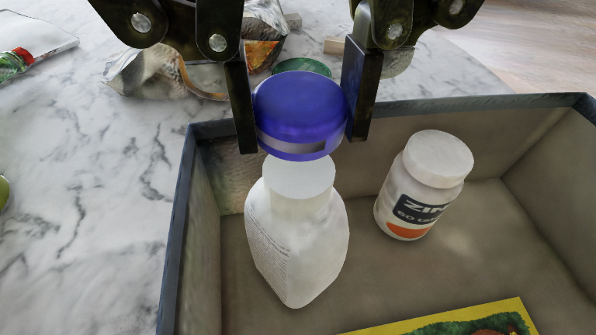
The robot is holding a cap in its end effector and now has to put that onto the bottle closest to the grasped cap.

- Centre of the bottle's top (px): (299, 168)
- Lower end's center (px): (298, 128)
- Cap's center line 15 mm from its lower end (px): (300, 101)
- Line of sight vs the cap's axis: 46°
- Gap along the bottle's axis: 24 mm
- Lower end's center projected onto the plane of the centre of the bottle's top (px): (297, 162)
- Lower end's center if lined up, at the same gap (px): (301, 133)
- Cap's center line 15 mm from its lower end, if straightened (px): (300, 100)
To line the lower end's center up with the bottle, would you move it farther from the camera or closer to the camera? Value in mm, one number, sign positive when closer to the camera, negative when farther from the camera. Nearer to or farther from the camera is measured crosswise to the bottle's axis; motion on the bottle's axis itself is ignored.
4
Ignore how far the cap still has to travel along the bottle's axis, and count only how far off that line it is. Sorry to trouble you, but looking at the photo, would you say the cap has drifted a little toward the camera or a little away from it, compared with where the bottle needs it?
away
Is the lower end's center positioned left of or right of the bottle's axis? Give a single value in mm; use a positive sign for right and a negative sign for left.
-1
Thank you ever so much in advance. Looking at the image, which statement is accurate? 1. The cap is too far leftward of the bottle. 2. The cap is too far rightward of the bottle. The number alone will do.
1
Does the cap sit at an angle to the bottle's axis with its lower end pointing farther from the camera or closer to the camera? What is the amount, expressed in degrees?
Farther, 1°
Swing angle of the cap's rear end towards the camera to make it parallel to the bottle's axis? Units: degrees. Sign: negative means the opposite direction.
-1
